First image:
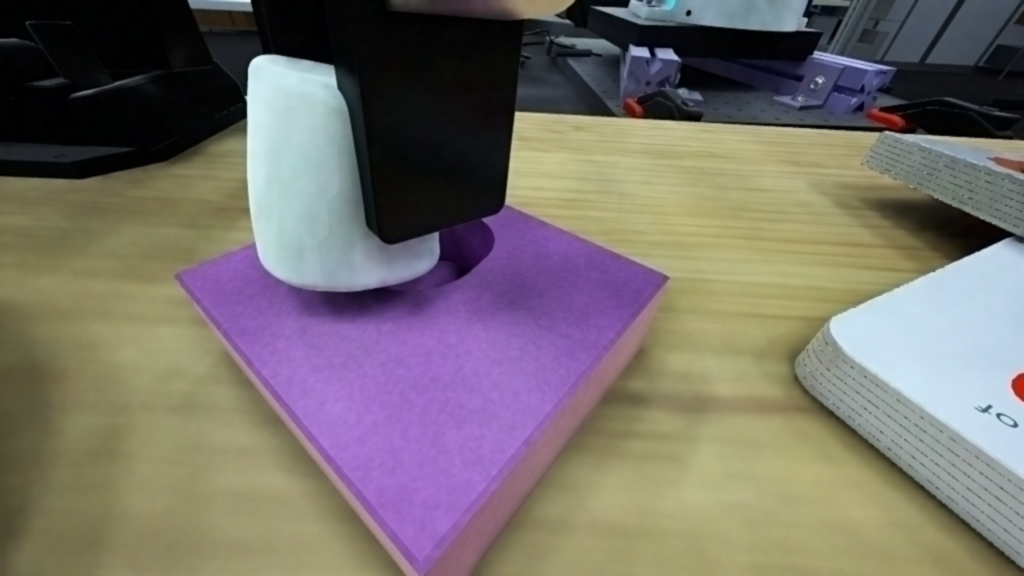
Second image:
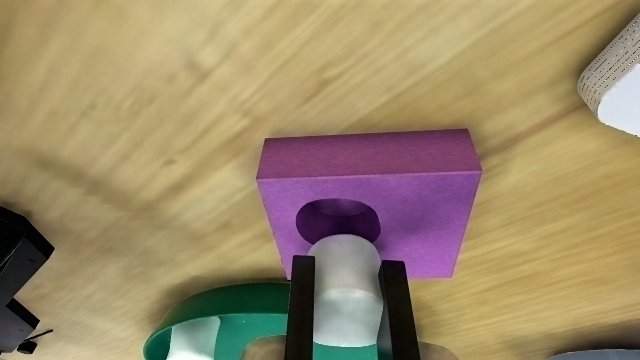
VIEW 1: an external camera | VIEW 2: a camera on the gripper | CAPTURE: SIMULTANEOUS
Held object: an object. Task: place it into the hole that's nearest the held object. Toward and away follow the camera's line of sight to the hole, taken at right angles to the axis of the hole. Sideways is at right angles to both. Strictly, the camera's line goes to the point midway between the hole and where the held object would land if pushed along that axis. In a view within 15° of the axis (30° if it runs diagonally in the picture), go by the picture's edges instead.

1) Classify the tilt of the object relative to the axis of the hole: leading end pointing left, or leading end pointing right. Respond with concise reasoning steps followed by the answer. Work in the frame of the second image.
Leading end at [343, 260]
20 mm back along its center line: [344, 302]
If it were straight, that would be at [342, 311]
The difference has a component of 1.7 px right
At about 2.97 px/mm, that's 1.7 / 2.97 = 0.6 mm
Its back end leans asin(0.6 / 20) = 2° that way, so its leading end points left
Answer: Left
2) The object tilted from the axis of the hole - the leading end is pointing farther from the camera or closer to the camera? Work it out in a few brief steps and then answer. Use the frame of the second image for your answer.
Leading end at [343, 260]
20 mm back along its center line: [344, 302]
If it were straight, that would be at [342, 311]
The difference has a component of 7.1 px closer to the camera
At about 1.34 px/mm, that's 7.1 / 1.34 = 5.3 mm
Its back end leans asin(5.3 / 20) = 15° that way, so its leading end points farther from the camera
Answer: Farther
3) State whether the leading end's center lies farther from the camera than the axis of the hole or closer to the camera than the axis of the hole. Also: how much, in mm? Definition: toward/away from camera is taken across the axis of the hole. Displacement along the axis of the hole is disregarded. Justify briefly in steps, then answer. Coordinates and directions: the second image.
The second image: leading end at [343, 260], hole at [337, 226]
The first image: leading end at [353, 258], hole at [420, 240]
Let g be the gap along the axis, d the offset away from the second image's camera, and s the offset to the right in the second image
s ≈ 2.2 mm
In the second image it looks 12.7 mm out along the axis: 0.8 g + 0.6 d - 0.01 s = 12.7
In the first image it looks -1.9 mm out along the axis: 0.84 g - 0.29 d - 0.46 s = -1.9
Solving: g = 4.3 mm, d = 15.5 mm
Answer: 15.5 mm farther
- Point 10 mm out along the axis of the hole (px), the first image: [414, 197]
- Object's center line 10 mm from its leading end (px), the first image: [355, 205]
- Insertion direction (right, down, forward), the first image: [-0.04, 0.76, 0.65]
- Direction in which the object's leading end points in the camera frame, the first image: [-0.24, 0.84, 0.49]
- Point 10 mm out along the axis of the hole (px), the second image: [337, 250]
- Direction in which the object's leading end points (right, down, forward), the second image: [0.02, -0.51, 0.86]
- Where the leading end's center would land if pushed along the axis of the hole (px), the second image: [343, 251]
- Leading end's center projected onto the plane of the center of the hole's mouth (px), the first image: [358, 276]
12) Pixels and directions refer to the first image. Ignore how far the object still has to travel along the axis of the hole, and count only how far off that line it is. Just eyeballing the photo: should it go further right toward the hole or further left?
It should go further right.
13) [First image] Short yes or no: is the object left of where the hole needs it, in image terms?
Yes
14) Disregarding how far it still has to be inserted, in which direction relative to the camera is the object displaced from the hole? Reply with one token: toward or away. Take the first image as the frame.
toward
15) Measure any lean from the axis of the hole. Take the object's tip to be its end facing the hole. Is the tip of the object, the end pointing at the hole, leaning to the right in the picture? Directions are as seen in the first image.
No
